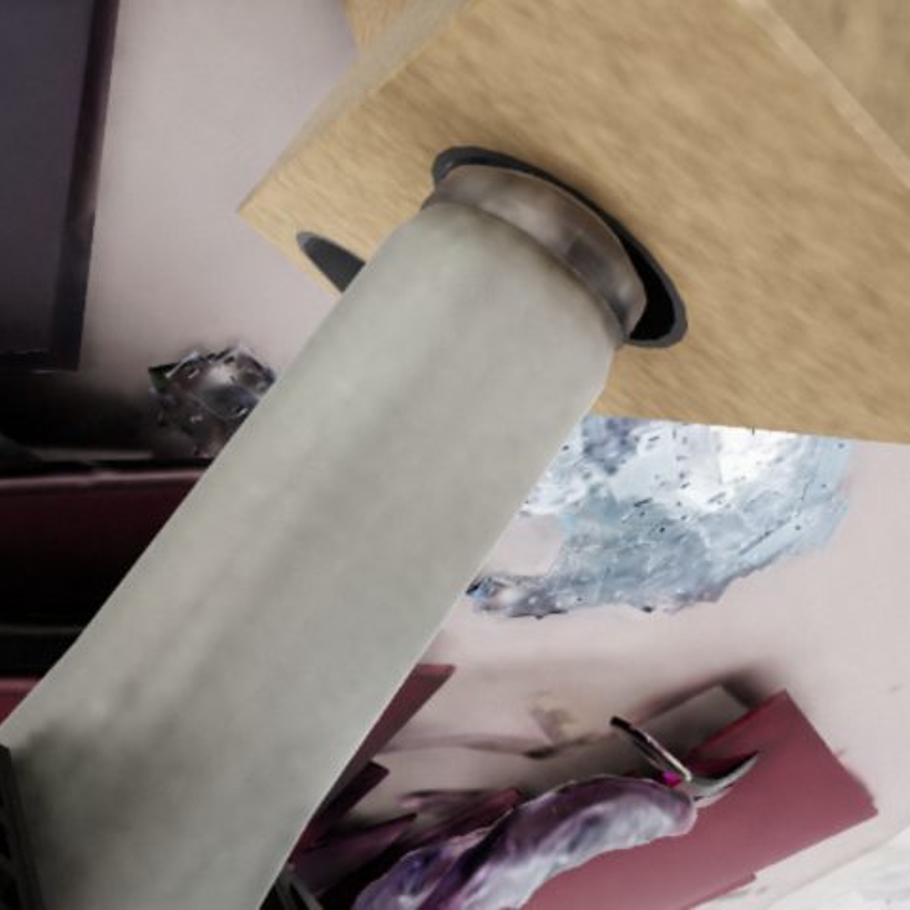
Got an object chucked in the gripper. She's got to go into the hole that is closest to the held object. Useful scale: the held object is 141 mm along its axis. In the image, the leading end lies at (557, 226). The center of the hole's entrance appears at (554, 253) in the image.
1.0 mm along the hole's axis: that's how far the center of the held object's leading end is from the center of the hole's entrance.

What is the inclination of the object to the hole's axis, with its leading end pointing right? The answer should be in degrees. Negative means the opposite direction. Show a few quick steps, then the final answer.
Leading end at (557, 226)
50 mm back along its center line: (249, 650)
If it were straight, that would be at (242, 645)
The difference has a component of 8.6 px right
At about 10.84 px/mm, that's 8.6 / 10.84 = 0.8 mm
Its back end leans asin(0.8 / 50) = 1° that way, so its leading end points left
So: -1
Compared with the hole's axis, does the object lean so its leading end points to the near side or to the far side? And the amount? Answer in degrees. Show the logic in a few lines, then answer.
Leading end at (557, 226)
50 mm back along its center line: (249, 650)
If it were straight, that would be at (242, 645)
The difference has a component of 0.1 px to the far side
At about 1.24 px/mm, that's 0.1 / 1.24 = 0.1 mm
Its back end leans asin(0.1 / 50) = 0° that way
So: 0°
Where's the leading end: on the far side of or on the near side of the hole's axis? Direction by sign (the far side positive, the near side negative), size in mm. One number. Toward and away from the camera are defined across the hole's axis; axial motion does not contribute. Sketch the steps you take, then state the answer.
Leading end at (557, 226), hole at (554, 253)
Gap along the axis ≈ 1.0 mm
Pushed straight in, it lands at (563, 218)
Its miss has a component of 33.2 px to the near side
Scale that way ≈ 3.75 px/mm
Offset = 33.2 / 3.75 = 8.9 mm
So: -8.9
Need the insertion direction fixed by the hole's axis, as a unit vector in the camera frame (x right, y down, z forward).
[0.60, -0.79, 0.10]
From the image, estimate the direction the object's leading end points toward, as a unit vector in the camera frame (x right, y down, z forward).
[0.59, -0.80, 0.10]
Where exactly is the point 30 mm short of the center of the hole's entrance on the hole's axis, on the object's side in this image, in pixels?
(384, 479)
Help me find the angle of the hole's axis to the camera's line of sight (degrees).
69°
